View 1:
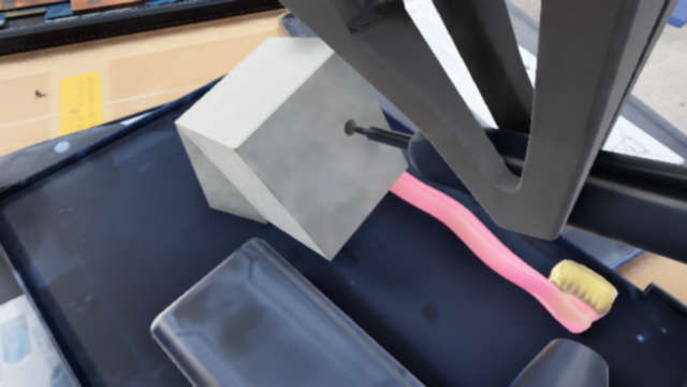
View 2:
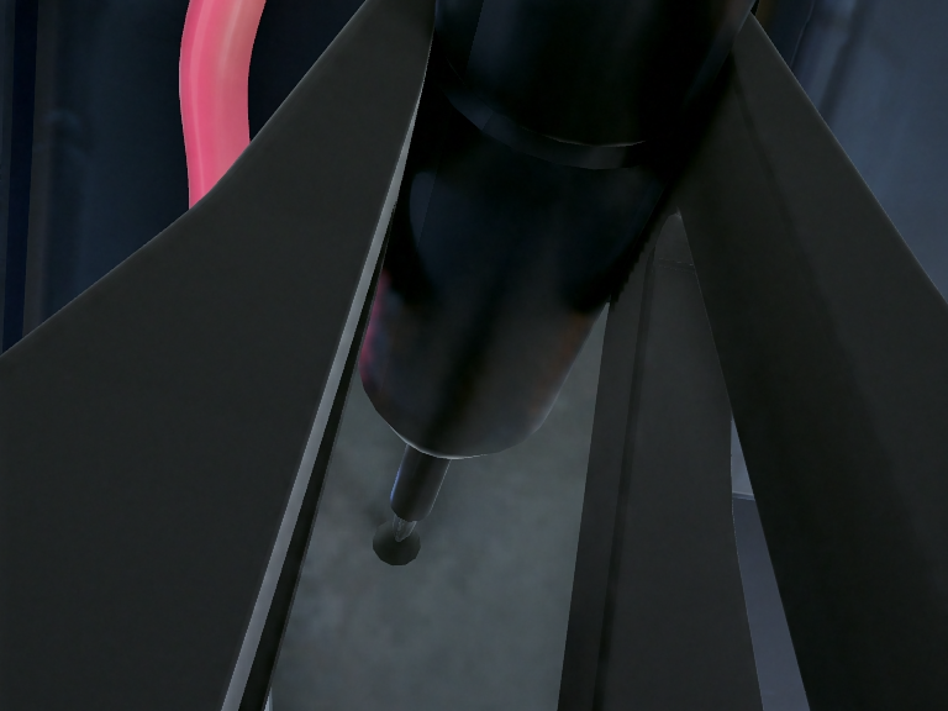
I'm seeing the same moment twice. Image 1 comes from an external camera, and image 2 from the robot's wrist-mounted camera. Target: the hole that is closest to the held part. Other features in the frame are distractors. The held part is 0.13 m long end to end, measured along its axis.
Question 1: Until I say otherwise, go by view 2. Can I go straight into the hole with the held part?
Yes. It's lined up and straight, so slide it straight in.
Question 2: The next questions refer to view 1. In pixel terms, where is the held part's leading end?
(352, 128)
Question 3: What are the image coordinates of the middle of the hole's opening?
(350, 127)
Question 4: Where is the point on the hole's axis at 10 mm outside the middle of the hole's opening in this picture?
(369, 132)
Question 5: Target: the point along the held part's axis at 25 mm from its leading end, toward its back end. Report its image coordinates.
(405, 142)
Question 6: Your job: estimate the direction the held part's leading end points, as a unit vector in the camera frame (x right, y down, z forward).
[-0.66, -0.29, 0.70]
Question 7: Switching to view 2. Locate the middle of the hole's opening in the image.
(396, 542)
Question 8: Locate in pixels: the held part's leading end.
(398, 538)
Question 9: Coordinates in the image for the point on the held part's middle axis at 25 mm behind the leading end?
(434, 436)
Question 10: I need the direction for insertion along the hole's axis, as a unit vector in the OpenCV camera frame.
[-0.22, 0.54, 0.81]
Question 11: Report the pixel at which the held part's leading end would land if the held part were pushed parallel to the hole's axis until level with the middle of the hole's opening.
(397, 542)
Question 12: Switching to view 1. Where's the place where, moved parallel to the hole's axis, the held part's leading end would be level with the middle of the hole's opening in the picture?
(350, 127)
